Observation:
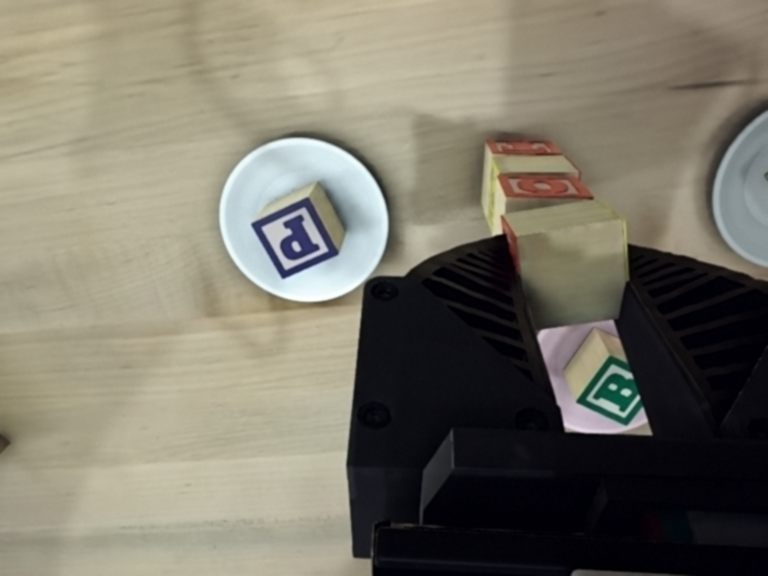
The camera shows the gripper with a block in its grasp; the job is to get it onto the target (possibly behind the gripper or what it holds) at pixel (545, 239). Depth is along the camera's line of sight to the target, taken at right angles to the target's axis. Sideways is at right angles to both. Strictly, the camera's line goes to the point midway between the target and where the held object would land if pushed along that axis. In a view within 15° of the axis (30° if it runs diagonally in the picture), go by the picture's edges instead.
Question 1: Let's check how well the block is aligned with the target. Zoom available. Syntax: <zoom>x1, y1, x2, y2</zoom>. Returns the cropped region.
<zoom>470, 130, 660, 320</zoom>
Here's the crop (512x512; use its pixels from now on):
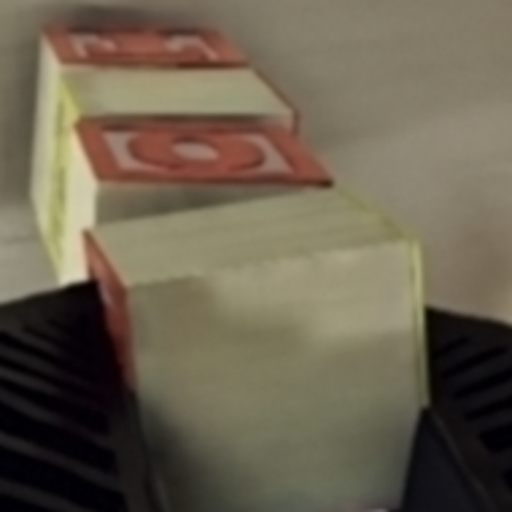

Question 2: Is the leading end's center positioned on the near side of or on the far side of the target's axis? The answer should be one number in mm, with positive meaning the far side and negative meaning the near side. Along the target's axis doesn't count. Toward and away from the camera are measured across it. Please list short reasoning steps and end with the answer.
Leading end at (221, 325), target at (202, 294)
Gap along the axis ≈ 11.8 mm
Pushed straight on, it lands at (203, 293)
Its miss has a component of 0.3 px to the near side
Scale that way ≈ 7.41 px/mm
Offset = 0.3 / 7.41 = 0.0 mm
Final answer: 0.0

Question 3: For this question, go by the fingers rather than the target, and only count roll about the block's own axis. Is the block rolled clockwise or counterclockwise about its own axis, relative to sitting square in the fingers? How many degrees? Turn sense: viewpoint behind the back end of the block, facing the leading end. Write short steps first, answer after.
Across its leading end, its midline runs from (95, 344) to (348, 305)
Square in the fingers, that would run from (94, 320) to (348, 329)
So it's rolled about 11° counterclockwise
Final answer: Counterclockwise, 11 degrees

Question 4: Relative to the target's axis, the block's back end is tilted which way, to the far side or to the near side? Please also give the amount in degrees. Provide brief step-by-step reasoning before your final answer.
If it were straight, the block would be seen about 23° from end-on
It's seen about 19° from end-on
Its back end leans 23 - 19 = 4° to the near side, so its leading end points to the far side
Final answer: Near side, 4 degrees

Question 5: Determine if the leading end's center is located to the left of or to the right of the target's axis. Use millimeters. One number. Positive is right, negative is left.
0.1

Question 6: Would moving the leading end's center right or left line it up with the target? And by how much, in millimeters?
Left, 0.1 mm

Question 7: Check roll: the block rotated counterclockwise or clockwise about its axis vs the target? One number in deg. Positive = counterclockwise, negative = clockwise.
10

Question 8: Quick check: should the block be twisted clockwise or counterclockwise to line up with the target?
clockwise

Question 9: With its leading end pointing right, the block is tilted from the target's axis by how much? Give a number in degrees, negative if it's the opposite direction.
-3

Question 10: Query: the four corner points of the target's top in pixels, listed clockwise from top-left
(95, 174), (337, 178), (305, 408), (76, 402)

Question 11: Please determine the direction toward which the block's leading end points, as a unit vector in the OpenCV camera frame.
[0.04, -0.31, 0.95]

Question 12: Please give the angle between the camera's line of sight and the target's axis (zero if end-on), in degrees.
21 degrees

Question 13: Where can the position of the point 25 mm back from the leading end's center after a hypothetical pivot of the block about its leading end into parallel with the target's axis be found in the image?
(264, 405)

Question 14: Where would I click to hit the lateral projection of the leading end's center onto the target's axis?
(220, 325)
